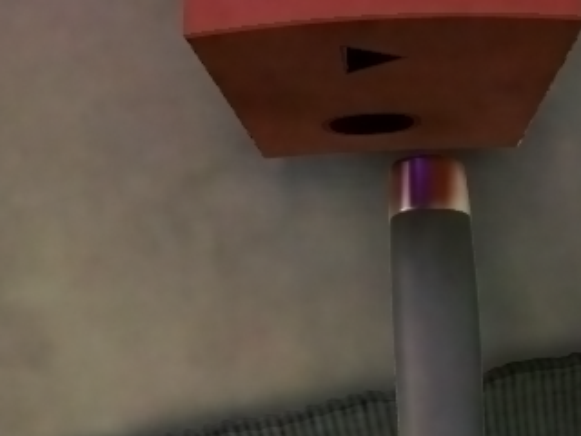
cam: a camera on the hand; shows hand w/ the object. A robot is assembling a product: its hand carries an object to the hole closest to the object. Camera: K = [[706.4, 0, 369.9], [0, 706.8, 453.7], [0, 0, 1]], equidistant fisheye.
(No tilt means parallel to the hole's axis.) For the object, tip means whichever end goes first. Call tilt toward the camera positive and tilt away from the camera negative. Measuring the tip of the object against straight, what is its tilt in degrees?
-19.1°

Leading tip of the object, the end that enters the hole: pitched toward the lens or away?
Away

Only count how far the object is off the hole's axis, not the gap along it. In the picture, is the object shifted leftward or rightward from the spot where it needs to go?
It's shifted rightward.
